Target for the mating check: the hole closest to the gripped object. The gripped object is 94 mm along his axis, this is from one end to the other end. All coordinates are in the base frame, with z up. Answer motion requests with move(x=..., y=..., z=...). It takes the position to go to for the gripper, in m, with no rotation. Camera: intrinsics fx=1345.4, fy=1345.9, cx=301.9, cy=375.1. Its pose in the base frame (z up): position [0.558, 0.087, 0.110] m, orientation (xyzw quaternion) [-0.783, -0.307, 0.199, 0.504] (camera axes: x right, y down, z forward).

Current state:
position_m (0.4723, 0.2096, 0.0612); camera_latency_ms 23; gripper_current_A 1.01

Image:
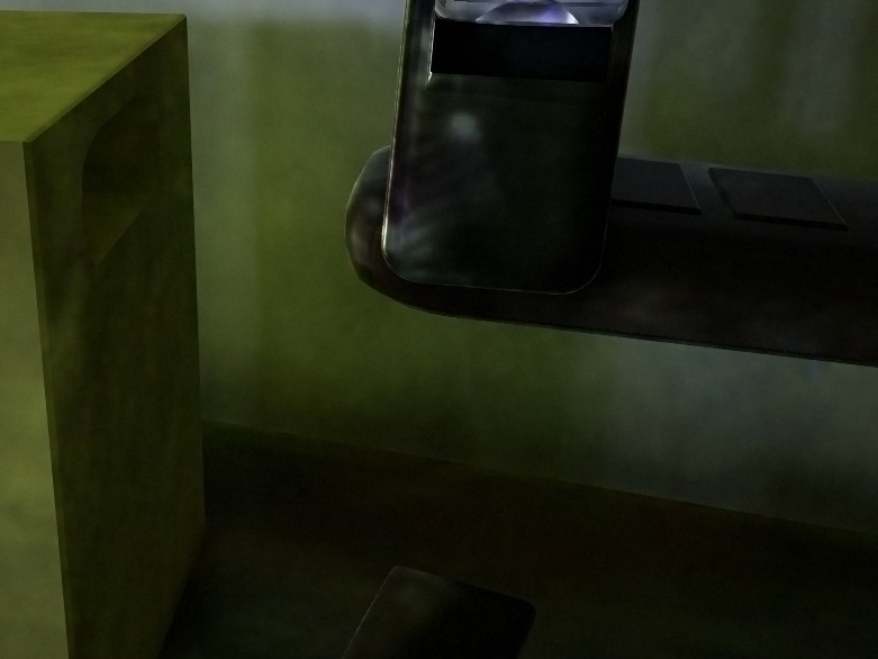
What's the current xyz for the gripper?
(0.4723, 0.2096, 0.0612)
